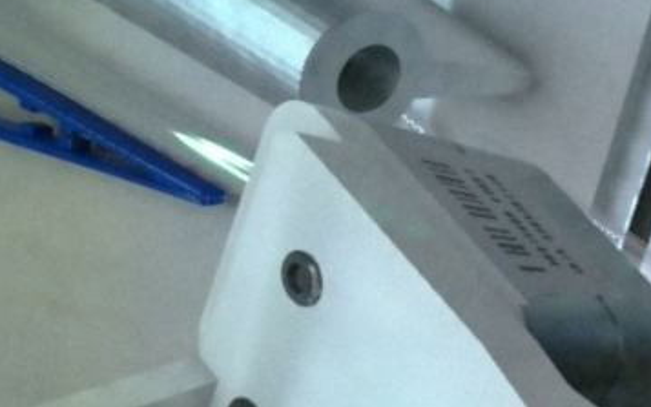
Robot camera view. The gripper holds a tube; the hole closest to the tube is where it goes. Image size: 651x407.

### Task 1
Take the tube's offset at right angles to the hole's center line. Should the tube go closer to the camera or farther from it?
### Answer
Closer
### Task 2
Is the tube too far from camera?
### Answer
Yes
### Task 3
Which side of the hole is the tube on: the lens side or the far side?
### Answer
the far side
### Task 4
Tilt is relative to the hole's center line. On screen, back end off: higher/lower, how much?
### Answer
Lower, 3°
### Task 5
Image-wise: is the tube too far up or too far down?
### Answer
Too far down
